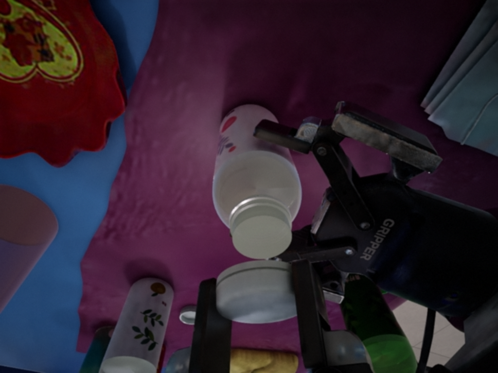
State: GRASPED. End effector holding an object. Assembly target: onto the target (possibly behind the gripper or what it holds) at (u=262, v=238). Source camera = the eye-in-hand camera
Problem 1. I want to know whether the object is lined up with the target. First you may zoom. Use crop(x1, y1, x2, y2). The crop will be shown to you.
crop(100, 143, 330, 373)
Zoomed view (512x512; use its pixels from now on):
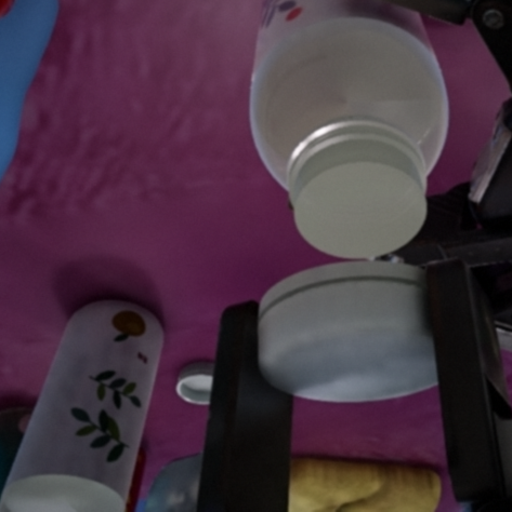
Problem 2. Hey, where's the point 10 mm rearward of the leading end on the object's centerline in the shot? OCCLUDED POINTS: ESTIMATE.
(360, 359)
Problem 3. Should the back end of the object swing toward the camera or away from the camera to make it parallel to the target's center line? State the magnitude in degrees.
toward, 13 degrees
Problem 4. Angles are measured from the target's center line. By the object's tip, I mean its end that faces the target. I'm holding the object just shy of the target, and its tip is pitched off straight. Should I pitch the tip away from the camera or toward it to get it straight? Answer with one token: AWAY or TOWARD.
AWAY
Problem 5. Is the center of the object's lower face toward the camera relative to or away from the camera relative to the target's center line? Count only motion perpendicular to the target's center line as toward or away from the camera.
toward
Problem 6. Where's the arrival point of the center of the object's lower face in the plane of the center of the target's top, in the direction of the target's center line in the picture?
(347, 180)
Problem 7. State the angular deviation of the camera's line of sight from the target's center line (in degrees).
45 degrees
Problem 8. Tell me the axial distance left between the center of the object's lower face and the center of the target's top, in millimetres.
38.9 mm
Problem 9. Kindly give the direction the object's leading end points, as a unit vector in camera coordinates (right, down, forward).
[-0.04, -0.73, 0.69]
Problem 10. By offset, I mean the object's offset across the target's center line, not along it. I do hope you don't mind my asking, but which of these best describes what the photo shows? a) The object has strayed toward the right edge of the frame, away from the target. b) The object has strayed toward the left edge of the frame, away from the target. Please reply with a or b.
b
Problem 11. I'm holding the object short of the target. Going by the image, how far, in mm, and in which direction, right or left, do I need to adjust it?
2.7 mm, right
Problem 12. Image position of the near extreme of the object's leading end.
(351, 261)
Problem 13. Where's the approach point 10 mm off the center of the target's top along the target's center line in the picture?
(363, 241)
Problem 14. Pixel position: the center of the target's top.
(360, 213)
